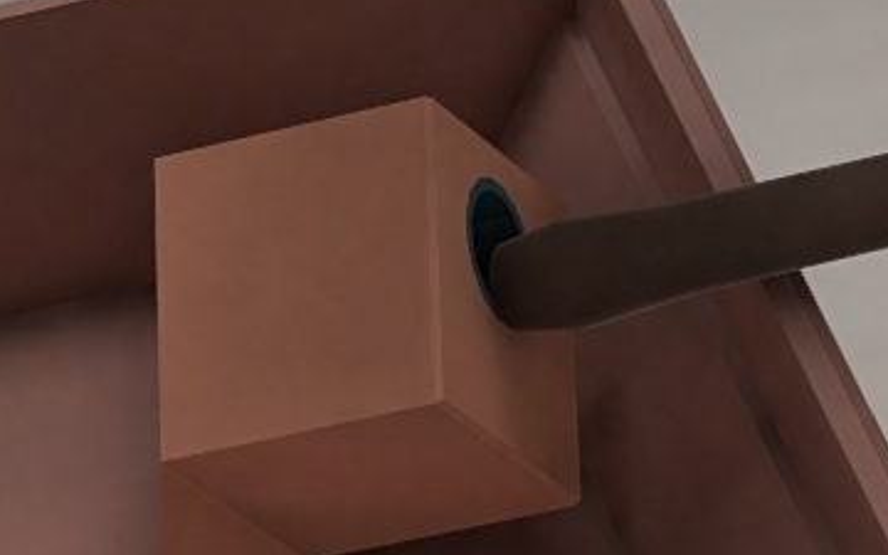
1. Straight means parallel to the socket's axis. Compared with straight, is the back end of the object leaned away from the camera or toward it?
Toward the camera
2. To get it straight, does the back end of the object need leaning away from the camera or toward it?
Away from the camera
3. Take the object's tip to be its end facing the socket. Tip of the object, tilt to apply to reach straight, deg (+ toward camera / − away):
4°
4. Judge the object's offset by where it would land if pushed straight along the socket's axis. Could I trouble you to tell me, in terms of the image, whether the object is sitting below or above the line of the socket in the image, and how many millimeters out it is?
Below, 2.8 mm
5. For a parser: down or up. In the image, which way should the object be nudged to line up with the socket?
up
